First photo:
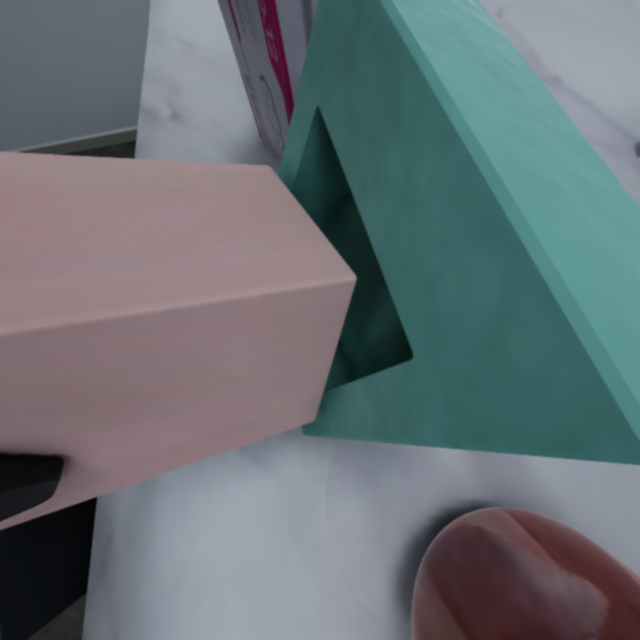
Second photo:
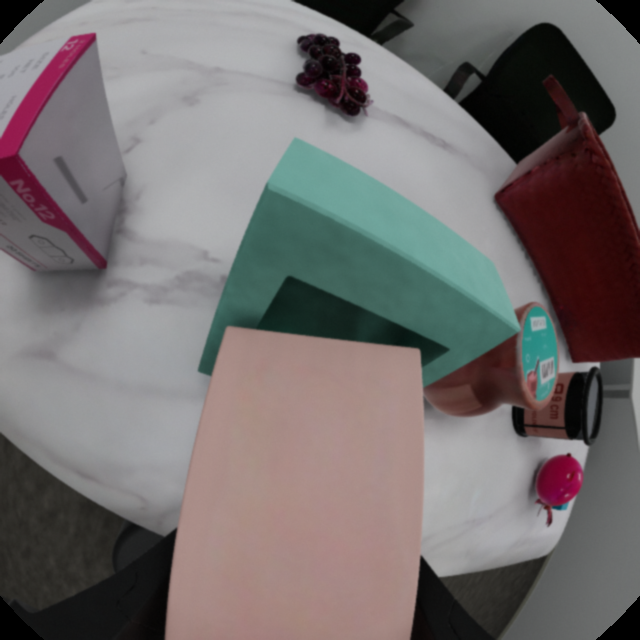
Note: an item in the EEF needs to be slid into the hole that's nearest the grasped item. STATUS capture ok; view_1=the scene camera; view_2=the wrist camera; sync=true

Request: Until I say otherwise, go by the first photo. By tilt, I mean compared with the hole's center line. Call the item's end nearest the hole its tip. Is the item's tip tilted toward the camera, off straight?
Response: Yes.
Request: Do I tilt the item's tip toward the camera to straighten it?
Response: No.
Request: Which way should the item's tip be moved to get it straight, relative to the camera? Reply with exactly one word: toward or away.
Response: away
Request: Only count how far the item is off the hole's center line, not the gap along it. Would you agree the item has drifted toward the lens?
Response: No
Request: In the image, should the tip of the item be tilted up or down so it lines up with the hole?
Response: down
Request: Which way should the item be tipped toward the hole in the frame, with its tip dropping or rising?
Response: dropping
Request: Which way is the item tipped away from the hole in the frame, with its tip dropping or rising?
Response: rising
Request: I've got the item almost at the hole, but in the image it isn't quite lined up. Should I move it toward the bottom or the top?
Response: top
